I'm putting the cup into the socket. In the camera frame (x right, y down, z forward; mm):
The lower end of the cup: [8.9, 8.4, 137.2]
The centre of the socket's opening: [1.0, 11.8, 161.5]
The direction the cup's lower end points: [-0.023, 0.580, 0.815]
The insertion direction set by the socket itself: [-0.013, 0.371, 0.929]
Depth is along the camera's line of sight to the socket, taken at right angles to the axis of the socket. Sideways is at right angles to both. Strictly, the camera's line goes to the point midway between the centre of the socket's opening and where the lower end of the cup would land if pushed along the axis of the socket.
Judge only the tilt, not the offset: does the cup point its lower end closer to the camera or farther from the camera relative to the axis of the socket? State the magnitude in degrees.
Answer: 14° closer
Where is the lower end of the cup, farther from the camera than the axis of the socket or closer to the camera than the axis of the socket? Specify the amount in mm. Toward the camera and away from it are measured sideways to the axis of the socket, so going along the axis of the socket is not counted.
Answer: 5 mm closer
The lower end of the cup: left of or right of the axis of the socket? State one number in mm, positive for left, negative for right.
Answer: -8
